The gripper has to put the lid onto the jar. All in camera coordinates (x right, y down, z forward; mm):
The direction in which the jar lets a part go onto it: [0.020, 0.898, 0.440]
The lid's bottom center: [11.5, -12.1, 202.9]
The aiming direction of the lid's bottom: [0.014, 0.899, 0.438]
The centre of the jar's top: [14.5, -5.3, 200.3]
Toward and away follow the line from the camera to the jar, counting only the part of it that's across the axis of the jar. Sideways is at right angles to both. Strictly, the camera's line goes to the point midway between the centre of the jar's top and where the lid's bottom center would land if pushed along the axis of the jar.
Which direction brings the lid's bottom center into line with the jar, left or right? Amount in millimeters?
3.2 mm right
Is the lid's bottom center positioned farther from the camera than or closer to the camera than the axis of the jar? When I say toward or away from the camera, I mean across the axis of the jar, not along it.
farther
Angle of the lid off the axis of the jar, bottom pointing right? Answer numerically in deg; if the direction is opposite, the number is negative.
0
